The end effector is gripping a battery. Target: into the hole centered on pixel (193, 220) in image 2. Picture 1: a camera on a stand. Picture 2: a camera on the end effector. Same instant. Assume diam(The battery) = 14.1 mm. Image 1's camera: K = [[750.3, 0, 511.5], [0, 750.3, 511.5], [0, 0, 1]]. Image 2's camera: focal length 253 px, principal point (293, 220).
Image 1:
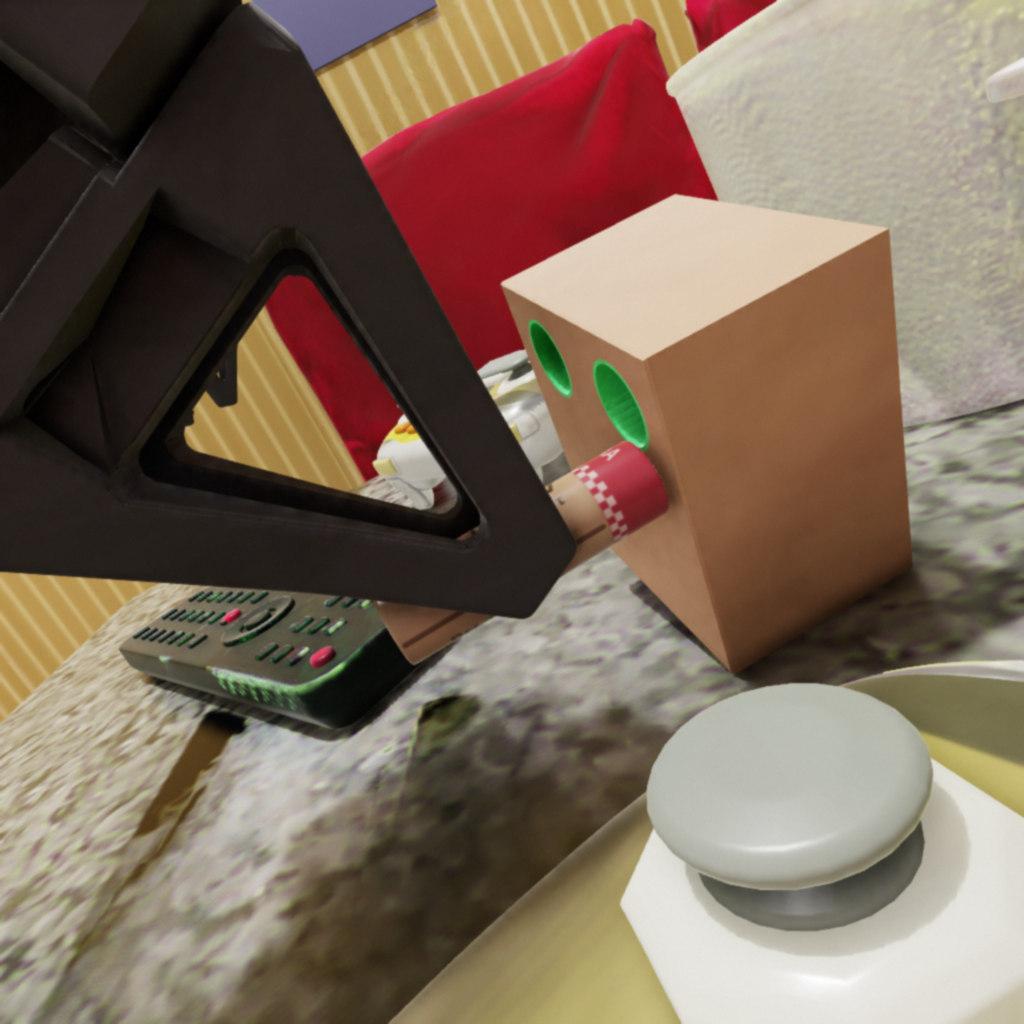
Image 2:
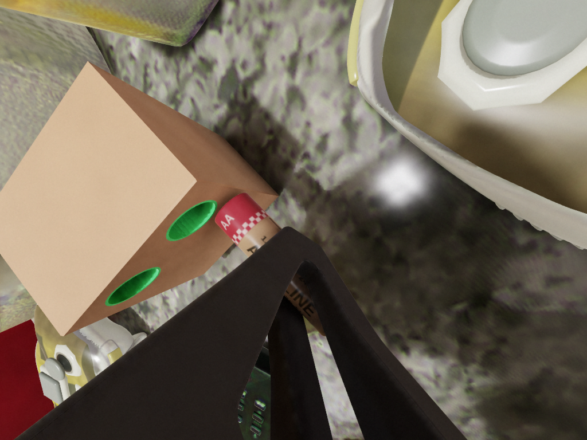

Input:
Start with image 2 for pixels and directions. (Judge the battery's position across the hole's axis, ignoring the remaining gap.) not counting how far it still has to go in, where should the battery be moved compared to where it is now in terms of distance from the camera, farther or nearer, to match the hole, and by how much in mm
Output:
nearer, 5.4 mm
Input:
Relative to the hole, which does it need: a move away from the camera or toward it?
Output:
toward
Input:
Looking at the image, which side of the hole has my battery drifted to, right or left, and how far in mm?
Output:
Right, 11.4 mm
